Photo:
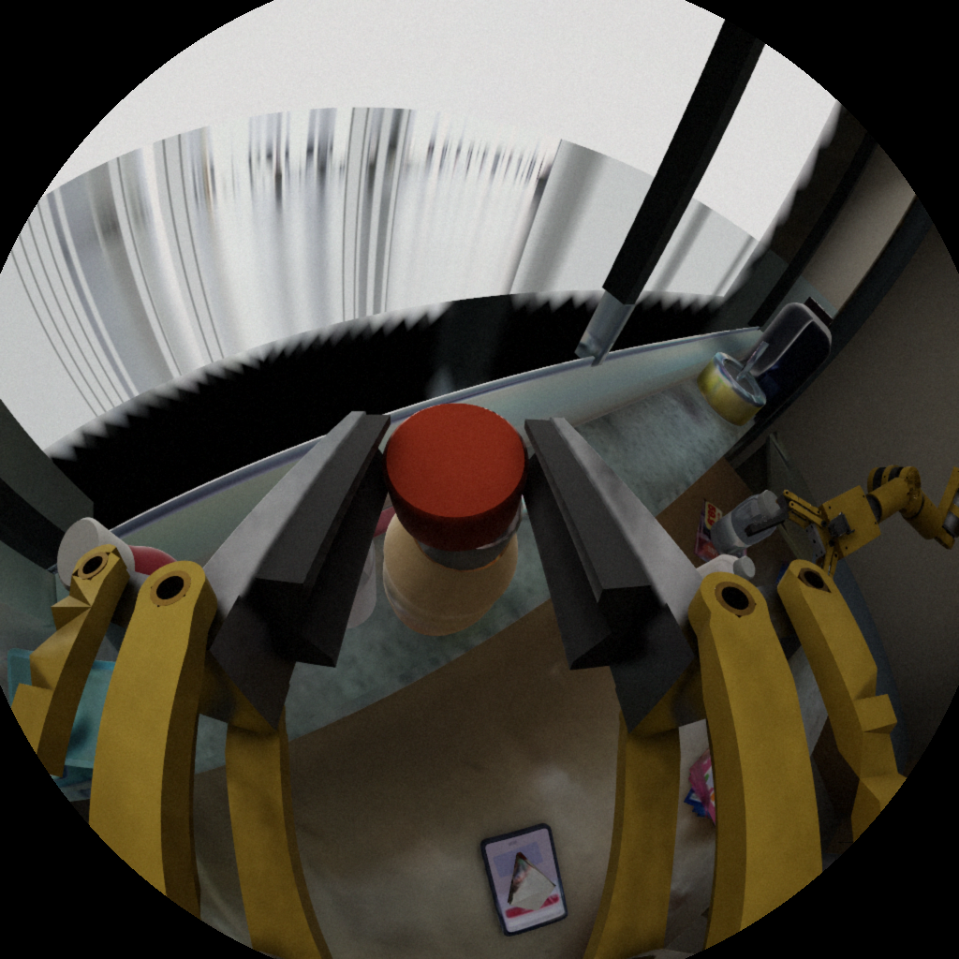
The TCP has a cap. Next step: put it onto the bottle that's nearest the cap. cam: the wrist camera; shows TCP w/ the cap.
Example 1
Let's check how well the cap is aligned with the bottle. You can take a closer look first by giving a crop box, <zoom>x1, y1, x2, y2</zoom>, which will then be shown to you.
<zoom>310, 390, 540, 620</zoom>
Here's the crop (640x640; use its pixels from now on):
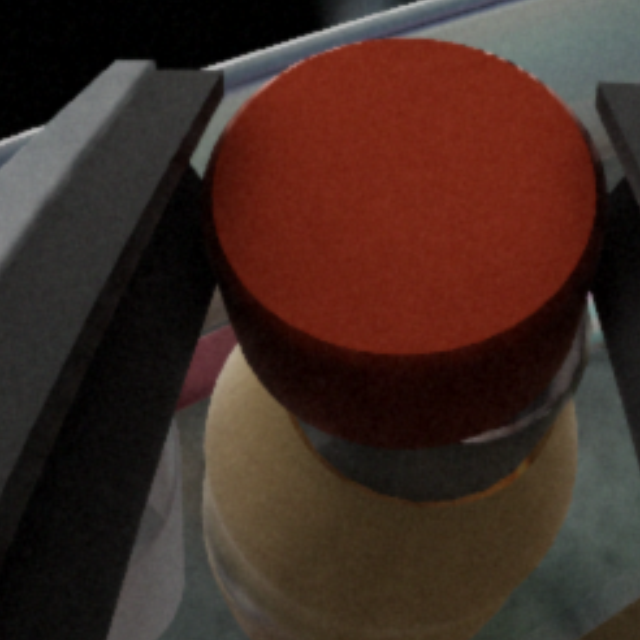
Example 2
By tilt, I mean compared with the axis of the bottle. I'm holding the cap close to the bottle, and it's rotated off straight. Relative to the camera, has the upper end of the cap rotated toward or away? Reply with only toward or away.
toward
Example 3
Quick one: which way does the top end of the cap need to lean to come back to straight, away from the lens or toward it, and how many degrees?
Away from the lens, 4°
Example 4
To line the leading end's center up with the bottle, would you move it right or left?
right
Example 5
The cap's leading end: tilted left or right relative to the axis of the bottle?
right
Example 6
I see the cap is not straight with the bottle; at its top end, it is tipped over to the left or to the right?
It is tipped to the left.
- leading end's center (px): [405, 281]
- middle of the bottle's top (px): [446, 308]
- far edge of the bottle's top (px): [487, 194]
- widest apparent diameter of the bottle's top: 302 px
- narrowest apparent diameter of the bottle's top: 260 px
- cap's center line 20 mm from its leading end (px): [403, 178]
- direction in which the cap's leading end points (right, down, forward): [-0.05, 0.52, 0.85]
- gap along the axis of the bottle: 5 mm
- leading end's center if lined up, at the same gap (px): [455, 287]
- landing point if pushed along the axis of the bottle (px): [398, 303]
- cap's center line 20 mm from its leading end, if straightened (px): [439, 178]
